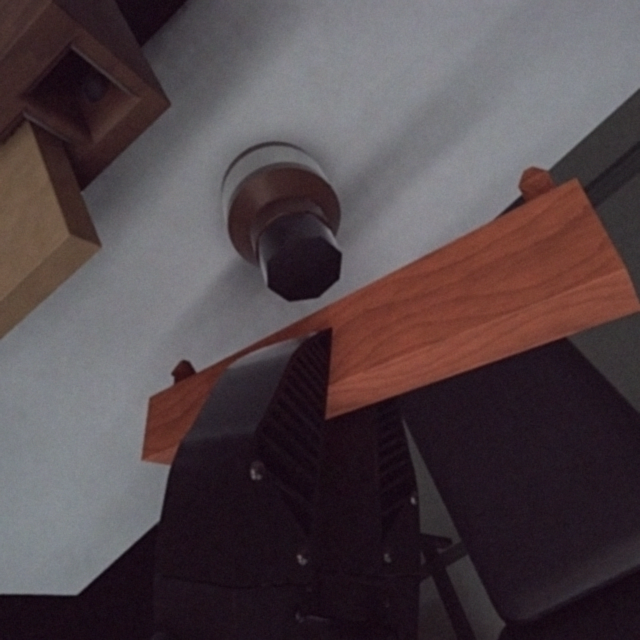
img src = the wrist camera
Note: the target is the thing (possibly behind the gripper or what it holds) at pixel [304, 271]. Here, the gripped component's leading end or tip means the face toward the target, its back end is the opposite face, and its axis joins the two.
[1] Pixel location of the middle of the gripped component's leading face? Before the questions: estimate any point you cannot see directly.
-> (315, 289)
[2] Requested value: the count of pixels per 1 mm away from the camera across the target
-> 2.0
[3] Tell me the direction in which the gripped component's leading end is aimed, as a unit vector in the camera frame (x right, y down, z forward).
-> [-0.08, -0.85, 0.52]
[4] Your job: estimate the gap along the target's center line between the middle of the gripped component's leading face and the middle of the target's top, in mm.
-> 24.0 mm
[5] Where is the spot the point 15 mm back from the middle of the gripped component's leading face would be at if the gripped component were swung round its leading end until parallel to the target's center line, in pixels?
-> (327, 318)
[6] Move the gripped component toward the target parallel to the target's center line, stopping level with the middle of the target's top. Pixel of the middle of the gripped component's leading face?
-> (299, 251)
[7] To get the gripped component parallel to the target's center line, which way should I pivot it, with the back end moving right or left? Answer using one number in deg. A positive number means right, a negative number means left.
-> +14
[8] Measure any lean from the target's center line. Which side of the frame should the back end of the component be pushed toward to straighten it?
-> Right
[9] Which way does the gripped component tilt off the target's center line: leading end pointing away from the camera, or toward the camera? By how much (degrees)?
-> toward, 13 deg
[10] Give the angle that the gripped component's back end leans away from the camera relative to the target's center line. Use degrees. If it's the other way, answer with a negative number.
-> +13
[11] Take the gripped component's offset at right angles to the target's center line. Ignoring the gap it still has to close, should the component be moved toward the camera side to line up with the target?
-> No
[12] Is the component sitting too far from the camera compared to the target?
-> No
